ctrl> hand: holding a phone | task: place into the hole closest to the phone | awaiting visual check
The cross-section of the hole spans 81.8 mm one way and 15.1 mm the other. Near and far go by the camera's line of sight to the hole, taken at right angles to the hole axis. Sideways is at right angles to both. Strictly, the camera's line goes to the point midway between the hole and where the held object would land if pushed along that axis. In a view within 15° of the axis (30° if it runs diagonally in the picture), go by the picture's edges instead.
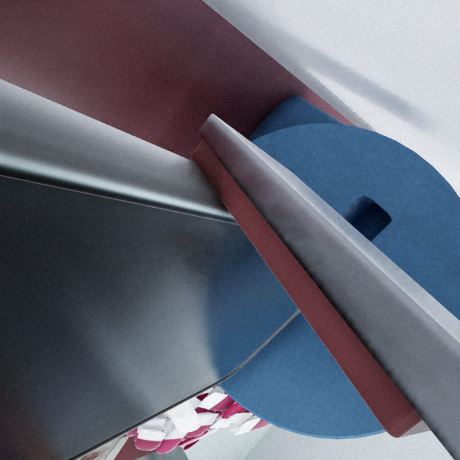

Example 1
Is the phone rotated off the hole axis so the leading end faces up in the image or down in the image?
down

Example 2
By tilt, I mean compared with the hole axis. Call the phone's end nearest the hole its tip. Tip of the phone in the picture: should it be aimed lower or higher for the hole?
higher

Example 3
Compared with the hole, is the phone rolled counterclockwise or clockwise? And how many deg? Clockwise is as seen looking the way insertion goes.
0°

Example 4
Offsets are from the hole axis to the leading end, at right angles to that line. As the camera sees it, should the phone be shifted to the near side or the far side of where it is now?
the near side

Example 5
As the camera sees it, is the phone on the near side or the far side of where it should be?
the far side
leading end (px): (285, 304)
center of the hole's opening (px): (304, 279)
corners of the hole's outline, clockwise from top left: (363, 191), (394, 218), (252, 357), (229, 330)
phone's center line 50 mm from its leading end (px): (230, 318)
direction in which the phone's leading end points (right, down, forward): [0.45, 0.08, 0.89]
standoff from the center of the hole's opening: 3.0 mm
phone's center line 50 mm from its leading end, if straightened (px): (233, 330)
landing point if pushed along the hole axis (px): (288, 303)
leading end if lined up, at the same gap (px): (302, 279)
